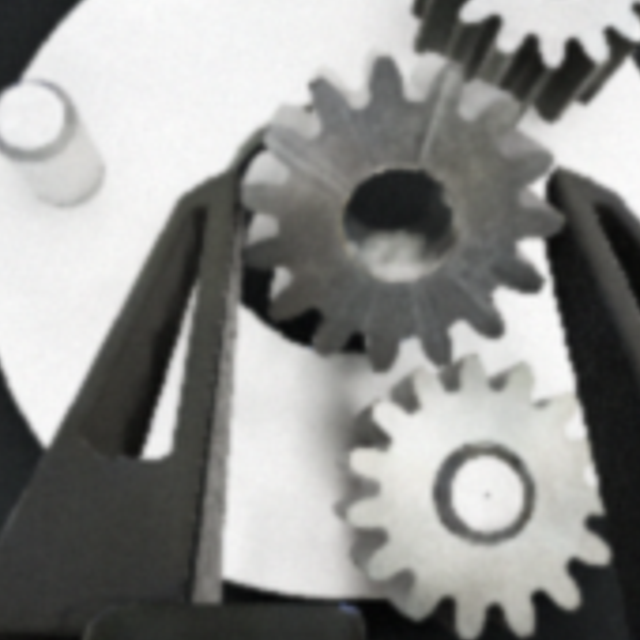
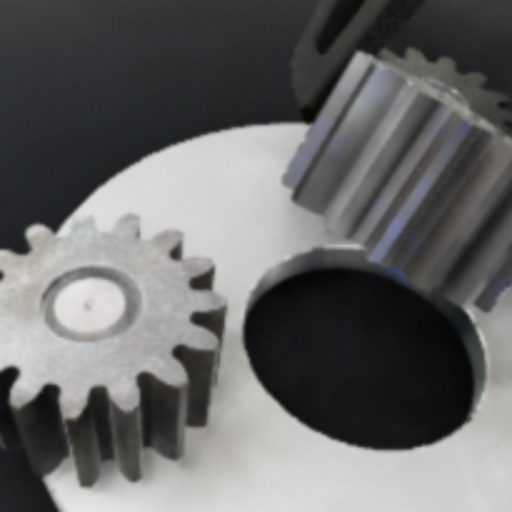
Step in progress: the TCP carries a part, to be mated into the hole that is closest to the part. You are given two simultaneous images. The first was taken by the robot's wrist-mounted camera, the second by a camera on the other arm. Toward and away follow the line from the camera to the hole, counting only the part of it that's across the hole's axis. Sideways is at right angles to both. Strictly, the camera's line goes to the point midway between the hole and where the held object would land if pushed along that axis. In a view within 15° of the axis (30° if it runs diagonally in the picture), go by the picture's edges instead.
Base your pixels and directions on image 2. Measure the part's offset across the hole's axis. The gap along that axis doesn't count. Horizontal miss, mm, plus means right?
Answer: -4 mm
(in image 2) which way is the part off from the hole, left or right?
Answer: left
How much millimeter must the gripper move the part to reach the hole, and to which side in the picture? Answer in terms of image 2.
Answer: 4 mm to the right
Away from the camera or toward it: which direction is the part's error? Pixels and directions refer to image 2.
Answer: Away from the camera.
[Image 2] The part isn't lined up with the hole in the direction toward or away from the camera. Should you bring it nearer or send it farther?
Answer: Nearer
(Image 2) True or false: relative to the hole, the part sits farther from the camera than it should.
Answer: True
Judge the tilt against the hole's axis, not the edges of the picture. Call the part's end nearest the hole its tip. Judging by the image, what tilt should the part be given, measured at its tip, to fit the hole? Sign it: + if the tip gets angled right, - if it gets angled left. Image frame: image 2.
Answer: 10°
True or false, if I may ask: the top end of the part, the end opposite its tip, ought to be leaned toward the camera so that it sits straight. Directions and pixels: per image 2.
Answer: True
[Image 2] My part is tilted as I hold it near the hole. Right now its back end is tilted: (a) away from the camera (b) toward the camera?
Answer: a
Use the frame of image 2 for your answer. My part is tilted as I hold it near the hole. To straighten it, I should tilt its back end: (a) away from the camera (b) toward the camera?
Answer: b
